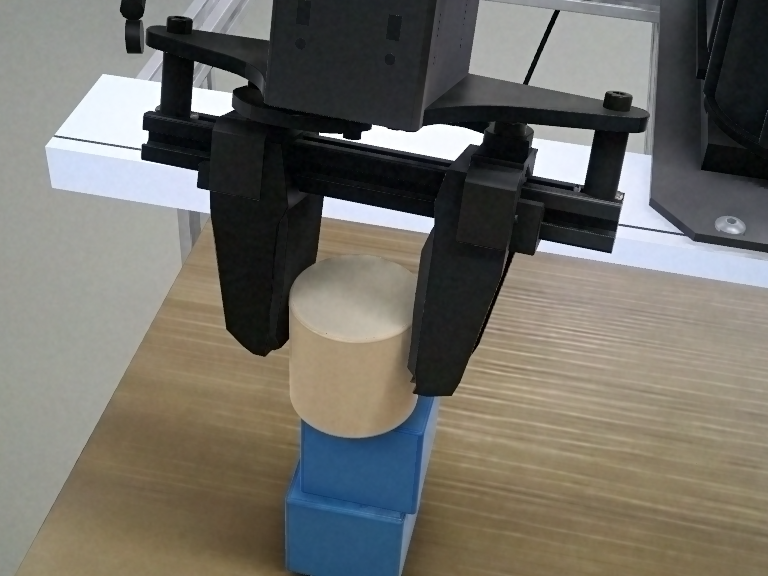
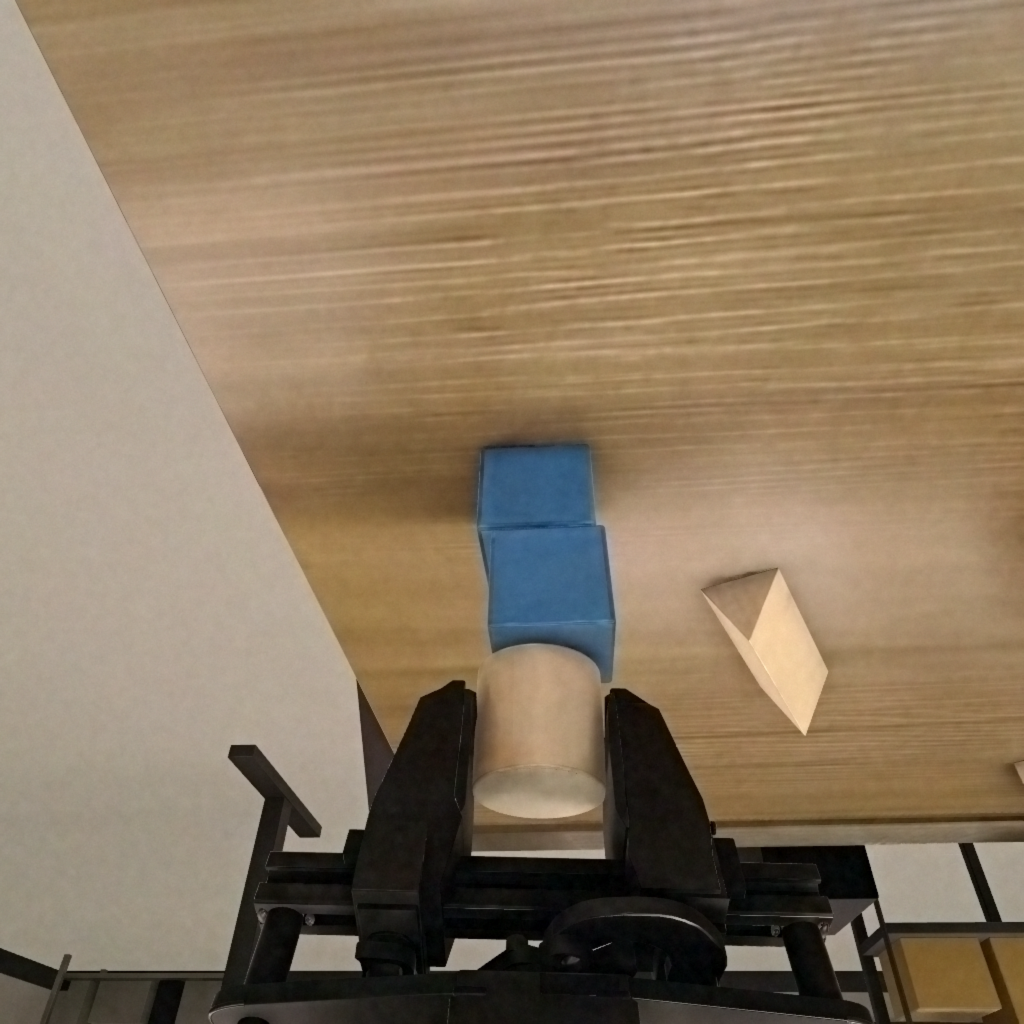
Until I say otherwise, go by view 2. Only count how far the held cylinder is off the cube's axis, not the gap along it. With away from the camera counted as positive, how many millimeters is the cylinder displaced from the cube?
6.4 mm
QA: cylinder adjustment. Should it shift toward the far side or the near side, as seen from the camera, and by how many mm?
Near side, 6.4 mm
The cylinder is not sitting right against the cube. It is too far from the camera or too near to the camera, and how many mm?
Too far from the camera, by 6.4 mm.
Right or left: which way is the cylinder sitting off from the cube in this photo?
left
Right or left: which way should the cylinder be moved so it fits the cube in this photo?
right
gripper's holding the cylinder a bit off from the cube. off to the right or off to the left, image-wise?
to the left
